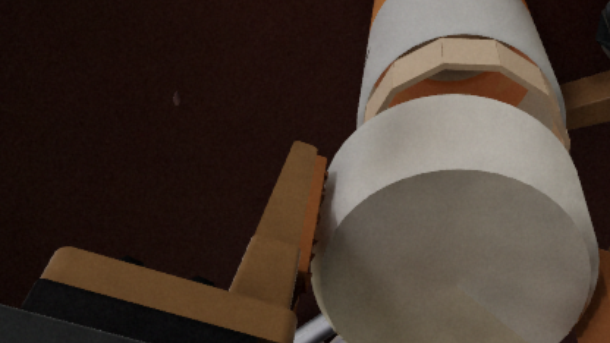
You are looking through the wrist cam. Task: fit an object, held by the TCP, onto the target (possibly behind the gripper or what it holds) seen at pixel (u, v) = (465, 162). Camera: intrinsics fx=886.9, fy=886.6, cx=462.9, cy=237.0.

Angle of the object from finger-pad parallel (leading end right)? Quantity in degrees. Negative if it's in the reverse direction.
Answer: 0
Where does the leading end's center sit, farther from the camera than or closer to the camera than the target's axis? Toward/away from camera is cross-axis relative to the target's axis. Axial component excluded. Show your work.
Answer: Leading end at [451, 212], target at [465, 162]
Gap along the axis ≈ 28.3 mm
Pushed straight on, it lands at [447, 152]
Its miss has a component of 11.7 px closer to the camera
Scale that way ≈ 4.04 px/mm
Offset = 11.7 / 4.04 = 2.9 mm
So: closer
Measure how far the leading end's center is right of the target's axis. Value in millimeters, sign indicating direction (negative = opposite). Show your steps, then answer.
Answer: Leading end at [451, 212], target at [465, 162]
Gap along the axis ≈ 28.3 mm
Pushed straight on, it lands at [447, 152]
Its miss has a component of 17.3 px left
Scale that way ≈ 4.44 px/mm
Offset = 17.3 / 4.44 = 3.9 mm
So: -3.9
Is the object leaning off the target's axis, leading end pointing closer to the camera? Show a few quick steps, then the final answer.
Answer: Leading end at [451, 212]
20 mm back along its center line: [455, 274]
If it were straight, that would be at [455, 266]
The difference has a component of 8.2 px farther from the camera
At about 4.75 px/mm, that's 8.2 / 4.75 = 1.7 mm
Its tail end leans asin(1.7 / 20) = 5° that way, so its leading end points closer to the camera
So: yes
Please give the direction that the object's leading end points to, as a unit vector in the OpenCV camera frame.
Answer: [-0.04, -0.57, 0.82]
